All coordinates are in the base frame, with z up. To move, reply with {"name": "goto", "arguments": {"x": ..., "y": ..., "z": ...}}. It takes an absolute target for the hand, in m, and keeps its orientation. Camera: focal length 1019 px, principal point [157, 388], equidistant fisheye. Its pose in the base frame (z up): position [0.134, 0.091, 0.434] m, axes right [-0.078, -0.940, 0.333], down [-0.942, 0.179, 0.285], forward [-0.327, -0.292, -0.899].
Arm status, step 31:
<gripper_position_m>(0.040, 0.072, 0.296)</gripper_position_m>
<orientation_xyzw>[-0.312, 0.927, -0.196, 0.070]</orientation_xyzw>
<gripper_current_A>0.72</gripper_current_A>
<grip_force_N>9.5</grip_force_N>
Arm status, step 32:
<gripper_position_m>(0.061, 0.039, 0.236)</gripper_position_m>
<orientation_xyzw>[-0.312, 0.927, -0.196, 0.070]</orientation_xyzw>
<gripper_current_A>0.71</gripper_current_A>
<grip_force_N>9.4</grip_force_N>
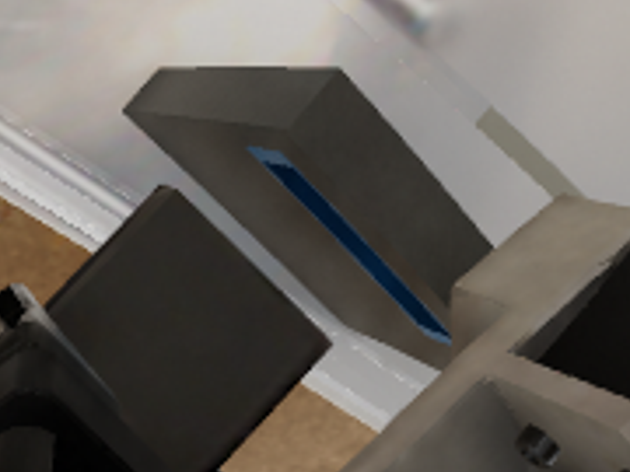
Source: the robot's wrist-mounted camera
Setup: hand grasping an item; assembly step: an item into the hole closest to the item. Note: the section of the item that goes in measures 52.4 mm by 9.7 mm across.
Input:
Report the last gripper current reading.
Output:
0.71 A
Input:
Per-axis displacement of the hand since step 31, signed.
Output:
(0.021, -0.033, -0.060)
